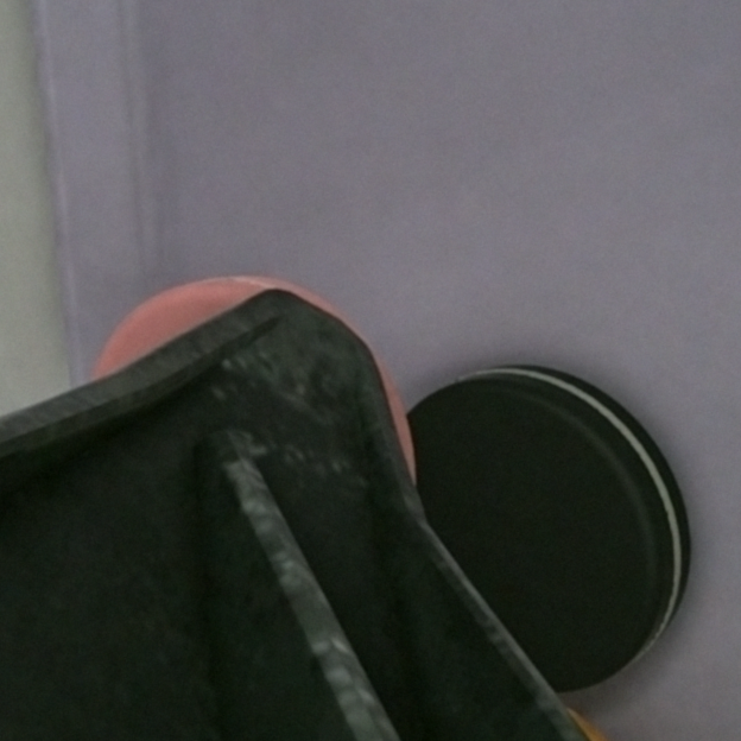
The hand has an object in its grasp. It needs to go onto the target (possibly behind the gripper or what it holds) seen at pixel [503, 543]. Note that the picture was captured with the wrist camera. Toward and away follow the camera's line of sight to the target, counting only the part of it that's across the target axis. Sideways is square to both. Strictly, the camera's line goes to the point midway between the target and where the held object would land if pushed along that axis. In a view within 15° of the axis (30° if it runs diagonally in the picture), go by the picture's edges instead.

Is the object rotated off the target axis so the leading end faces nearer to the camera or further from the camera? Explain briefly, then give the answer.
Leading end at (268, 454)
10 mm back along its center line: (216, 471)
If it were straight, that would be at (213, 479)
The difference has a component of 5.5 px nearer to the camera
At about 5.76 px/mm, that's 5.5 / 5.76 = 1.0 mm
Its rear end leans asin(1.0 / 10) = 6° that way, so its leading end points further from the camera
So: Further
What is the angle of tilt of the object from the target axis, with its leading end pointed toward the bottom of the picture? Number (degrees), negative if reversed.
3
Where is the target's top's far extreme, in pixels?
(393, 594)
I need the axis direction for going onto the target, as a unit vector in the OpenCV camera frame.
[0.64, -0.27, 0.72]
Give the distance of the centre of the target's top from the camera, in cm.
20.8 cm
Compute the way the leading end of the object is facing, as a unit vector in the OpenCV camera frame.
[0.60, -0.18, 0.78]
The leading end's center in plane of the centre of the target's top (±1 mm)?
No
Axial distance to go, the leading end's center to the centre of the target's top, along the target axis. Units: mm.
35.7 mm
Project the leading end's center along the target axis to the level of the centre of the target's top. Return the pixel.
(434, 380)
